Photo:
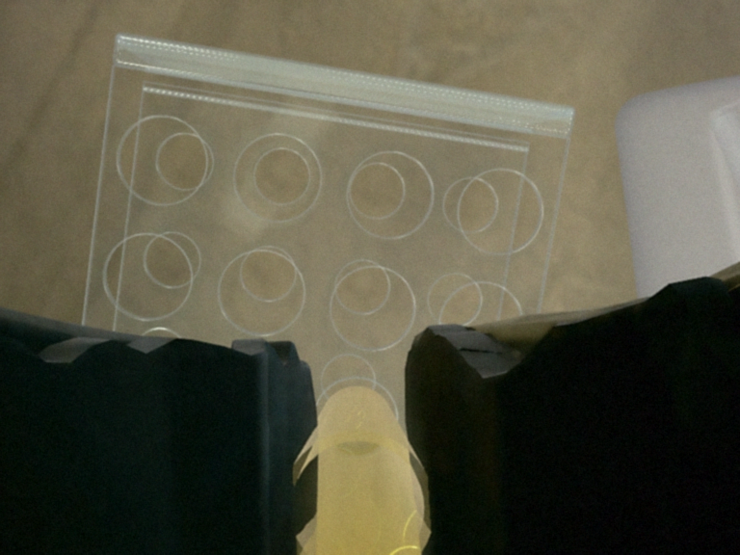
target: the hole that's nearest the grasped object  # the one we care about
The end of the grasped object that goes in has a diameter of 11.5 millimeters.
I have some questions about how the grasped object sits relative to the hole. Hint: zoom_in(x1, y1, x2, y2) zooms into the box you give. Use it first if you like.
zoom_in(260, 270, 540, 550)
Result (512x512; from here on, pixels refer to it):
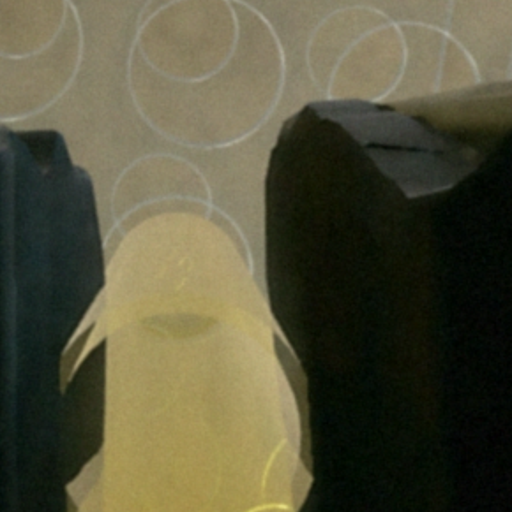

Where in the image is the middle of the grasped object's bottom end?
x=176, y=274

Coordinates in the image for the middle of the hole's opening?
x=175, y=272

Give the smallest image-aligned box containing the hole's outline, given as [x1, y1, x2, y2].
[100, 199, 249, 345]

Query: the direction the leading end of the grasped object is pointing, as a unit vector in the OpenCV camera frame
[-0.02, 0.07, 1.00]

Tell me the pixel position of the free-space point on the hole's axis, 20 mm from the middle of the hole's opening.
x=189, y=344

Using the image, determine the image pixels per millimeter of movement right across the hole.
11.1

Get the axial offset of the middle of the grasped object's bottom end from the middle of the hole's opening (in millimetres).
3.0 mm

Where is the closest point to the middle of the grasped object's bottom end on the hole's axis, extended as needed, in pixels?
x=177, y=282

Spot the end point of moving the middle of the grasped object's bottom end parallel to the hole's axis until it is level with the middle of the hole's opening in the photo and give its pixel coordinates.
x=174, y=265

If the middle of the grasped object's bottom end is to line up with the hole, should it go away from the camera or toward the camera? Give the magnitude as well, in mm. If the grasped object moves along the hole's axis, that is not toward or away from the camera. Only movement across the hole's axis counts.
Away, 0.7 mm

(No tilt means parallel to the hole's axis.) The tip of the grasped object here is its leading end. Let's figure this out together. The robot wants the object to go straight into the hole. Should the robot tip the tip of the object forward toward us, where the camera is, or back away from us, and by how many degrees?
Forward toward us, 11 degrees.

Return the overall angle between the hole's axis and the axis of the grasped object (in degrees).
11 degrees
